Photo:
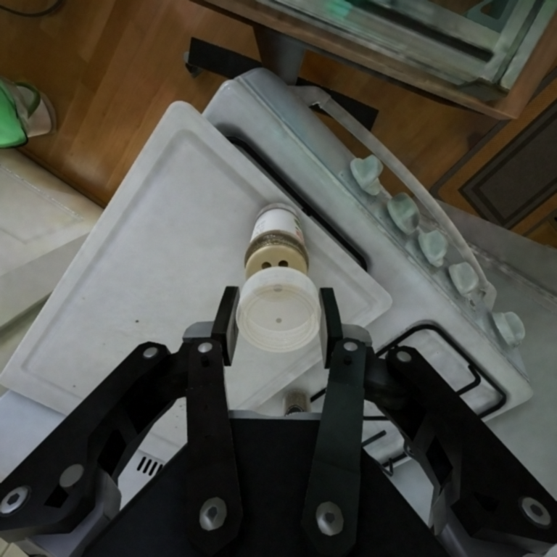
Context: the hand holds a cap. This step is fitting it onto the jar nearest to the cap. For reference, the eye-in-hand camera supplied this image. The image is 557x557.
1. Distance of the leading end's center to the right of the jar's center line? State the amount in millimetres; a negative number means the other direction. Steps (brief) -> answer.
Leading end at (279, 301), jar at (276, 276)
Gap along the axis ≈ 22.6 mm
Pushed straight on, it lands at (279, 282)
Its miss has a component of 4.0 px to the right
Scale that way ≈ 1.59 px/mm
Offset = 4.0 / 1.59 = 2.5 mm
=> 2.5

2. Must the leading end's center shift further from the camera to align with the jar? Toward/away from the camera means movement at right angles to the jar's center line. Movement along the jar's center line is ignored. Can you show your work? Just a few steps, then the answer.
Leading end at (279, 301), jar at (276, 276)
Gap along the axis ≈ 22.6 mm
Pushed straight on, it lands at (279, 282)
Its miss has a component of 6.2 px further from the camera
Scale that way ≈ 1.41 px/mm
Offset = 6.2 / 1.41 = 4.4 mm
=> No
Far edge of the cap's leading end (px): (277, 332)
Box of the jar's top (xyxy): [244, 247, 307, 302]
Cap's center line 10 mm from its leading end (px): (279, 311)
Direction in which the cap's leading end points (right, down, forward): [0.02, -0.47, 0.88]
